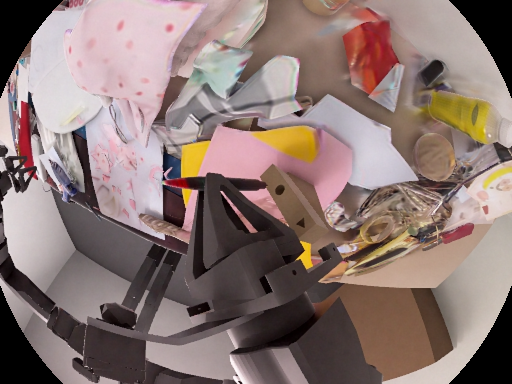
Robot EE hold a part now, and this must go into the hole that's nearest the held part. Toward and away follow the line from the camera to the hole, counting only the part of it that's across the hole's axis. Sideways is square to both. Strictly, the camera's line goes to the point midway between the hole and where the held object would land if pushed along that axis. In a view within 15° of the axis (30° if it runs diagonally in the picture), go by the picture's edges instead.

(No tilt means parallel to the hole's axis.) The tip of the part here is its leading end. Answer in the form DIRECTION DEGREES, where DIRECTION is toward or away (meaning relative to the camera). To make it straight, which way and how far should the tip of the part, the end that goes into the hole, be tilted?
toward 12
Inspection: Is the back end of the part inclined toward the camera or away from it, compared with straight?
The back end is inclined 12° toward the camera.
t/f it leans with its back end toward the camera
true
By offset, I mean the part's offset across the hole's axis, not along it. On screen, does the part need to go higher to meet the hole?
Yes
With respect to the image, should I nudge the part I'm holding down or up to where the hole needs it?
up
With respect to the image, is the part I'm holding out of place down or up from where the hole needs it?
down
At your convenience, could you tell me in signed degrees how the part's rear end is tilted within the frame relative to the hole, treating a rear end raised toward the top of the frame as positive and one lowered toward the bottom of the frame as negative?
-17°
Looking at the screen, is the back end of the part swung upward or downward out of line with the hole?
downward
